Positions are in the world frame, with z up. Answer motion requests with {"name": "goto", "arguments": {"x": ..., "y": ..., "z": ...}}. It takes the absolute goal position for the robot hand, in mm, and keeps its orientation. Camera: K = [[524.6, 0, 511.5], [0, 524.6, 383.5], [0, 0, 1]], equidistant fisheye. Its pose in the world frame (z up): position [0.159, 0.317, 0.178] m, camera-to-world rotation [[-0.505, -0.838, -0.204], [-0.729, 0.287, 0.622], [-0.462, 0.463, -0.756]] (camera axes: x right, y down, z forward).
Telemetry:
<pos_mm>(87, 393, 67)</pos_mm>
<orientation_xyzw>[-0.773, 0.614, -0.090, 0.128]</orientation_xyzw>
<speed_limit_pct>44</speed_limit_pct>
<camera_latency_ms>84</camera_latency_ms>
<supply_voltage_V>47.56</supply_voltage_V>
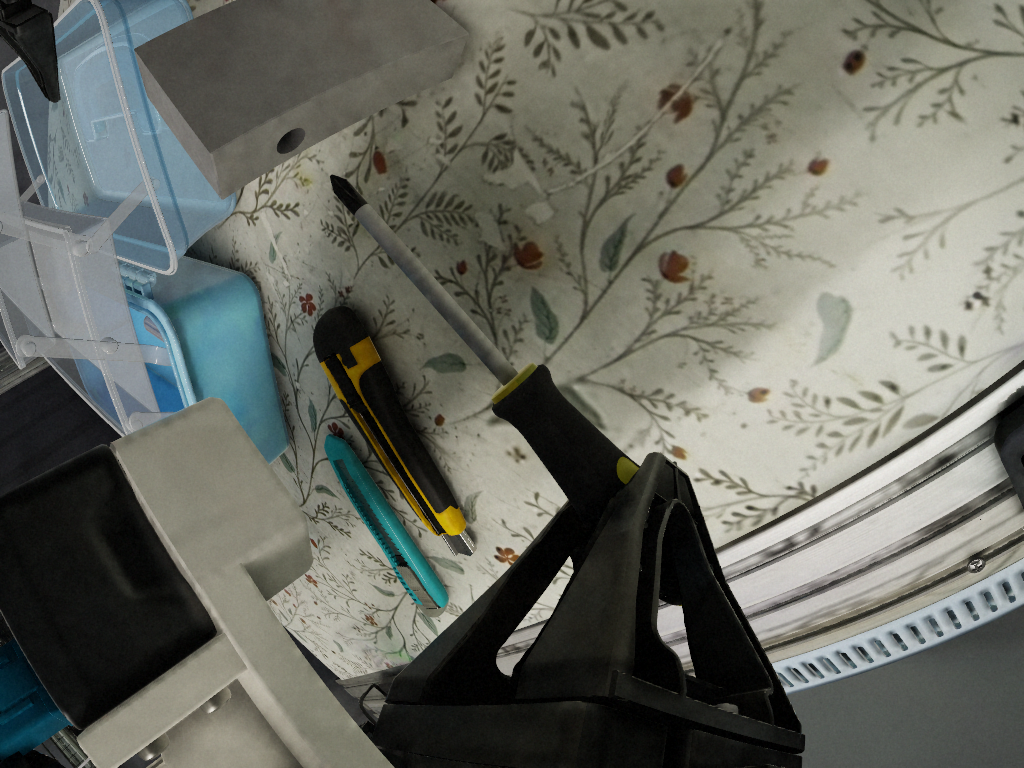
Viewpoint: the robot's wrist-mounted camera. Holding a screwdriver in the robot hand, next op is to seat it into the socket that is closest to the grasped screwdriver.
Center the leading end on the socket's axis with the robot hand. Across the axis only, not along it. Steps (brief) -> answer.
Now at (87, 393, 67)
Move by (-2, 7, -5)
x: 87 - 2 = 85
y: 393 + 7 = 400
z: 67 - 5 = 62
Final answer: {"name": "goto", "arguments": {"x": 85, "y": 400, "z": 62}}
